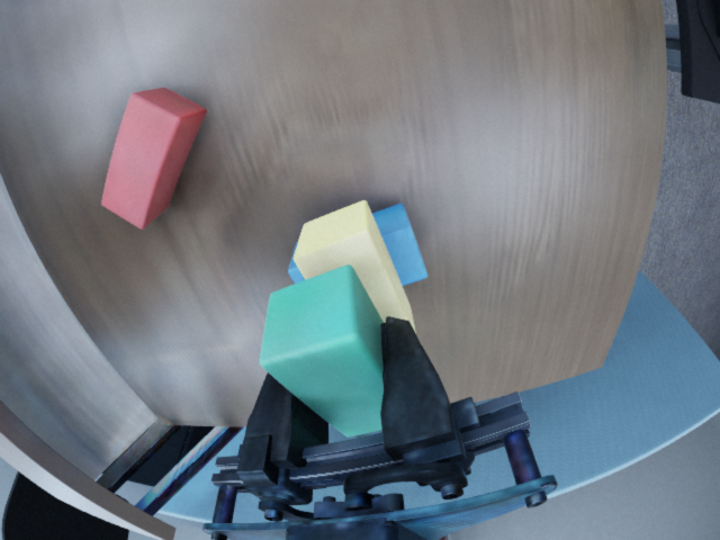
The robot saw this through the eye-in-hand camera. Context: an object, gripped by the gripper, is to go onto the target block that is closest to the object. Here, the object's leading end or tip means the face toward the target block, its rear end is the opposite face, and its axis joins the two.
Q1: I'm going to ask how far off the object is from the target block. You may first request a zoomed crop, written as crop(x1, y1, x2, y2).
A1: crop(170, 170, 470, 470)
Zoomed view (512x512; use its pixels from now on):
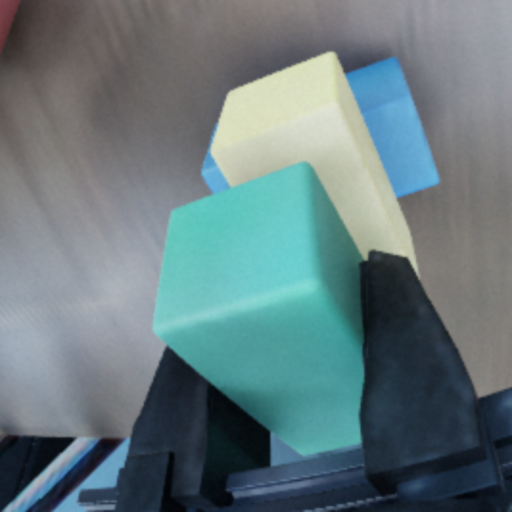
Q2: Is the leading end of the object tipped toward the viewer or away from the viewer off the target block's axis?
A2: Toward
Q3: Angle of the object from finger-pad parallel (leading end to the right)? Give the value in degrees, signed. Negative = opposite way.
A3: 0
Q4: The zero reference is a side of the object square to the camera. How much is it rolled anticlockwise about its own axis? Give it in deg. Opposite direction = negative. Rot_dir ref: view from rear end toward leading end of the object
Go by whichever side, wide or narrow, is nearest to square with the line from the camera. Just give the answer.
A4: 22
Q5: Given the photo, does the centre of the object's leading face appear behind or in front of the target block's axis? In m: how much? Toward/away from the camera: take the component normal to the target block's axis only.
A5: 0.0048 m behind
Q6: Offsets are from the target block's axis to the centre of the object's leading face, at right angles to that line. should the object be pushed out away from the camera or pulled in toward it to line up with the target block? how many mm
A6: pulled in toward the camera, 4.8 mm
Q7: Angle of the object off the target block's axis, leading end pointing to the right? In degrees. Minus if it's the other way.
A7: -4
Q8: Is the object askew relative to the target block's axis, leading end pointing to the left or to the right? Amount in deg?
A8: 4° left
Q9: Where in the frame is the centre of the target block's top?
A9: [328, 237]
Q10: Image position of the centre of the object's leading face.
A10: [300, 276]
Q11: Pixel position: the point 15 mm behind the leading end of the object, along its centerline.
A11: [303, 331]
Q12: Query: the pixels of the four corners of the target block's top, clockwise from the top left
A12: [205, 151], [339, 100], [426, 304], [320, 334]
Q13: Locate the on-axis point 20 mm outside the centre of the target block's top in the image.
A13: [330, 301]
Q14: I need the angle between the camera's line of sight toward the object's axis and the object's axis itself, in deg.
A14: 50
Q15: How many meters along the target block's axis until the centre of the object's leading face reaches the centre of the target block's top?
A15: 0.0078 m
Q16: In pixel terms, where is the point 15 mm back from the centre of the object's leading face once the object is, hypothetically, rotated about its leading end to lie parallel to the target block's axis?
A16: [299, 327]
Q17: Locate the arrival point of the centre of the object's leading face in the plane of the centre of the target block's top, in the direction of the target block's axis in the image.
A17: [301, 253]
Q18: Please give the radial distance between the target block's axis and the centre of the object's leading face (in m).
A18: 0.0079
